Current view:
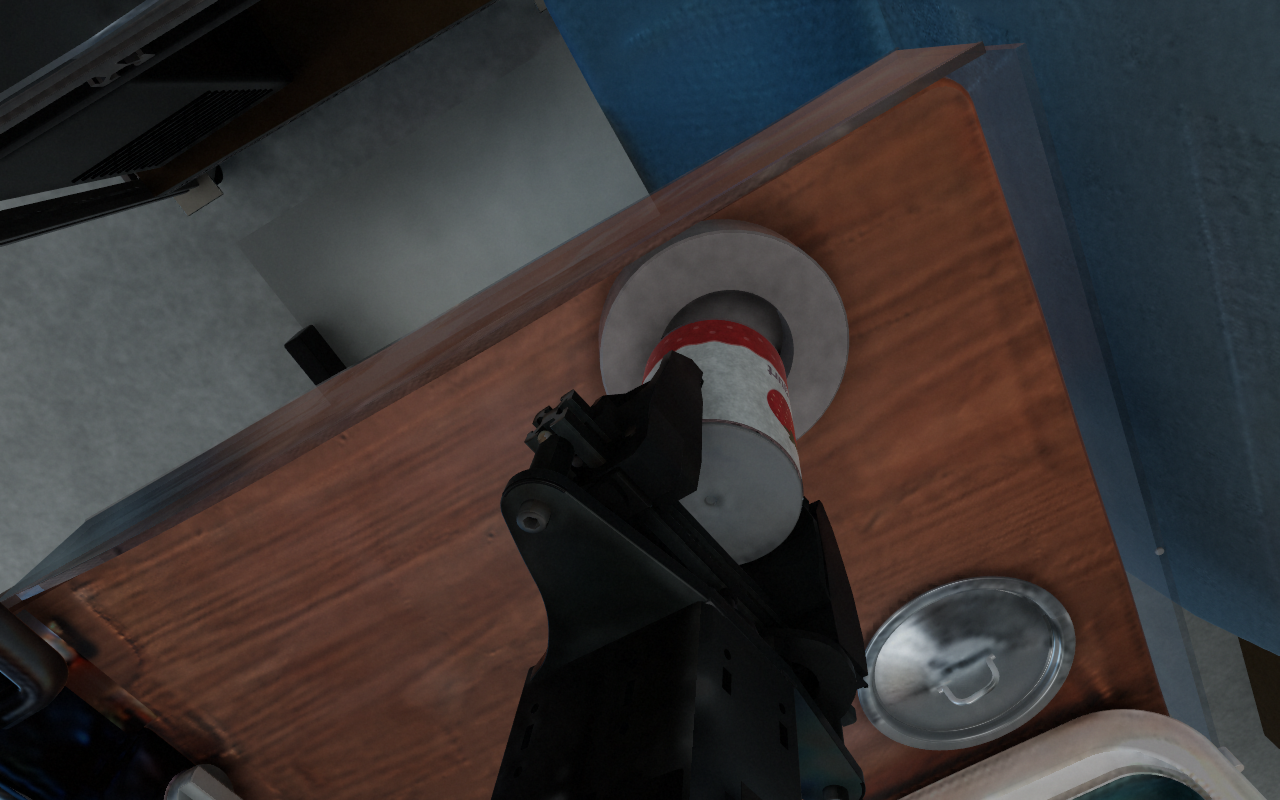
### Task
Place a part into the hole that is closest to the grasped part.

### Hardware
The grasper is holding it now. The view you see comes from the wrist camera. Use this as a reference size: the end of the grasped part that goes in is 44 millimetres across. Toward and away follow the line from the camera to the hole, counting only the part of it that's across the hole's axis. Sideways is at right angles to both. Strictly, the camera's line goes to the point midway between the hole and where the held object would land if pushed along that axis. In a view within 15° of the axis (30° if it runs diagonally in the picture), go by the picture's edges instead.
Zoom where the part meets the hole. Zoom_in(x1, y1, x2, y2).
zoom_in(510, 180, 880, 550)
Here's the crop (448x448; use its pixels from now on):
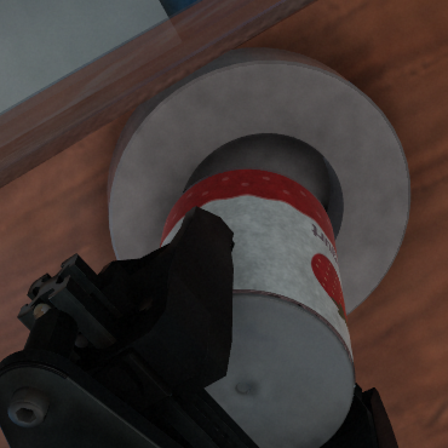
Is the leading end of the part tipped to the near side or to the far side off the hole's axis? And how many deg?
Near side, 2°
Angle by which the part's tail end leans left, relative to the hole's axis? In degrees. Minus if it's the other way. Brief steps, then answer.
Leading end at (247, 243)
50 mm back along its center line: (243, 358)
If it were straight, that would be at (287, 332)
The difference has a component of 51.4 px left
At about 4.8 px/mm, that's 51.4 / 4.8 = 10.7 mm
Its tail end leans asin(10.7 / 50) = 12° that way, so its leading end points right
So: 12
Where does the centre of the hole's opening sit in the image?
(261, 214)
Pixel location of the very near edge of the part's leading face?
(211, 172)
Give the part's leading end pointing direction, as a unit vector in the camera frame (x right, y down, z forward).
[0.10, -0.51, 0.86]
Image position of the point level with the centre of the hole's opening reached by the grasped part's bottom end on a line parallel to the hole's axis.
(238, 222)
